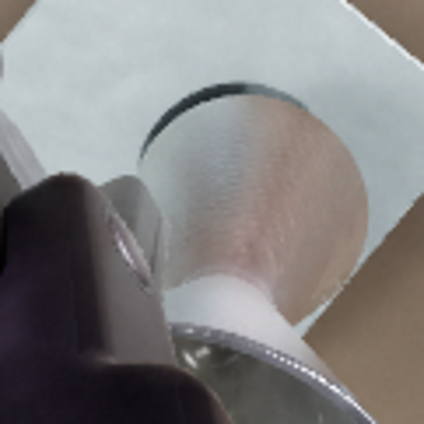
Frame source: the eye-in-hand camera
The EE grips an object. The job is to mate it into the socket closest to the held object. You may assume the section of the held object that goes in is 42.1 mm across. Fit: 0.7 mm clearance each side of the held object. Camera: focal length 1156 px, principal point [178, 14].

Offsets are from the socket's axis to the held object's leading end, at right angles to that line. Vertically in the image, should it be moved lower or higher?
Lower

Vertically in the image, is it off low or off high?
High

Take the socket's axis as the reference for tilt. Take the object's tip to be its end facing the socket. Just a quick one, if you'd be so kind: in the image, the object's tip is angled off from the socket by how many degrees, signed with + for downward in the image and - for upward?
-4°

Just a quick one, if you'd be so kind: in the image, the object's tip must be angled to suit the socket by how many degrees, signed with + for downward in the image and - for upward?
+4°

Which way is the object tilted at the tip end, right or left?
Right

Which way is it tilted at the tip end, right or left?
right
